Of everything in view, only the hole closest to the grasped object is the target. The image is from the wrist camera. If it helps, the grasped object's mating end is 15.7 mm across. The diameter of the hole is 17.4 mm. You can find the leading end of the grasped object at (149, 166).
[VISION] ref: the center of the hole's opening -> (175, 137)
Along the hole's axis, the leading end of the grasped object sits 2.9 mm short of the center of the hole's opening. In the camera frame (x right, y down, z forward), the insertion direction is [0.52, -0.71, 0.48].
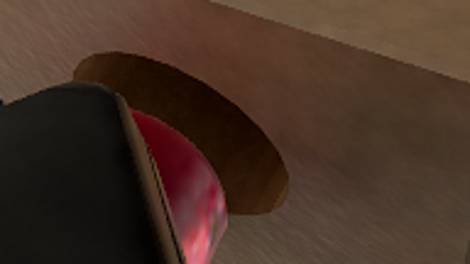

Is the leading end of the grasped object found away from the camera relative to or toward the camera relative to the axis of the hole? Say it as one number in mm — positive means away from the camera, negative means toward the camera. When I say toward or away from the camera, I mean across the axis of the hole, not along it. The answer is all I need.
0.3

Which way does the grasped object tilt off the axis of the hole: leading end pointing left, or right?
right

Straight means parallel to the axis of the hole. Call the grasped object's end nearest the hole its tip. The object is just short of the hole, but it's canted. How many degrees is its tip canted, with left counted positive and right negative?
-2.7°

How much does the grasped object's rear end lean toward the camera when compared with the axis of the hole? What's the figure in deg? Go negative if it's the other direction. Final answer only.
8.7

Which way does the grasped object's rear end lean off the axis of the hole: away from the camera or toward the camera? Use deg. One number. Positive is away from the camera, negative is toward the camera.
-8.7
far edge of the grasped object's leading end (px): (122, 207)
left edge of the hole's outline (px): (73, 71)
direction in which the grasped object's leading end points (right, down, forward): [0.53, -0.60, 0.60]
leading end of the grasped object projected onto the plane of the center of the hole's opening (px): (169, 136)
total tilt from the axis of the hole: 9.1°
